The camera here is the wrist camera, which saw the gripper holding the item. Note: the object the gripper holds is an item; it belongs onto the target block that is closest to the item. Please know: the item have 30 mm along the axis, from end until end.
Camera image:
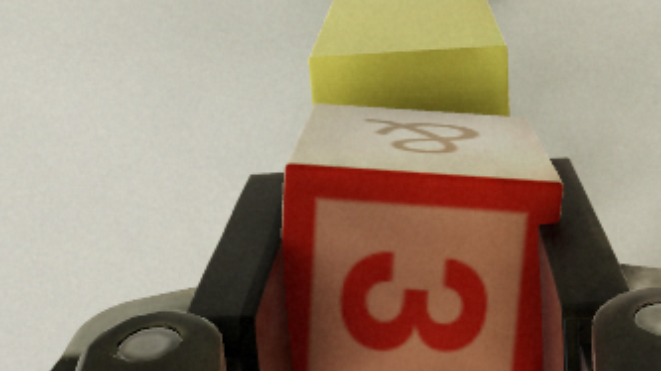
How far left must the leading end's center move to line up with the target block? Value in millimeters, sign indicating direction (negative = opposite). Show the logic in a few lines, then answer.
Leading end at (412, 212), target block at (413, 145)
Gap along the axis ≈ 6.1 mm
Pushed straight on, it lands at (412, 195)
Its miss has a component of 0.8 px left
Scale that way ≈ 6.78 px/mm
Offset = 0.8 / 6.78 = 0.1 mm
Final answer: -0.1

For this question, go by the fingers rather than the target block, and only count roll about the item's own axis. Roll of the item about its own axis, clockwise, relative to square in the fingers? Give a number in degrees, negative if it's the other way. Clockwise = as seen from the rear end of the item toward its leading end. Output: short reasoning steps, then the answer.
Across its leading end, its midline runs from (307, 204) to (518, 219)
Square in the fingers, that would run from (307, 218) to (519, 206)
So it's rolled about 8° clockwise
Final answer: 8

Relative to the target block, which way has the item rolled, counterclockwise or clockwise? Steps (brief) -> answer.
Across its leading end, its midline runs from (307, 204) to (518, 219)
Matched to the target block, that would run from (307, 217) to (519, 206)
So it's rolled about 7° clockwise
Final answer: Clockwise

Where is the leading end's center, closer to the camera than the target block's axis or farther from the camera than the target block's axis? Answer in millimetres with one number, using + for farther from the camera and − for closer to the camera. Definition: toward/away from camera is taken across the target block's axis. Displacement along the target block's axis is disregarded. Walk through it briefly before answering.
Leading end at (412, 212), target block at (413, 145)
Gap along the axis ≈ 6.1 mm
Pushed straight on, it lands at (412, 195)
Its miss has a component of 49.4 px farther from the camera
Scale that way ≈ 6.32 px/mm
Offset = 49.4 / 6.32 = 7.8 mm
Final answer: 7.8

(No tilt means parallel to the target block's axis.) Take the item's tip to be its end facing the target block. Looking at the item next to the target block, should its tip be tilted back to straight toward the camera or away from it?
Its tip should be tilted back toward the camera.

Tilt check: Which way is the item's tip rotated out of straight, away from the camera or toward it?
The tip is rotated 5° away from the camera.

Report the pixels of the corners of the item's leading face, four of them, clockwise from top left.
(312, 102), (528, 116), (509, 317), (302, 302)

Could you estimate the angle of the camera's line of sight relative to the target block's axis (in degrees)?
20 degrees
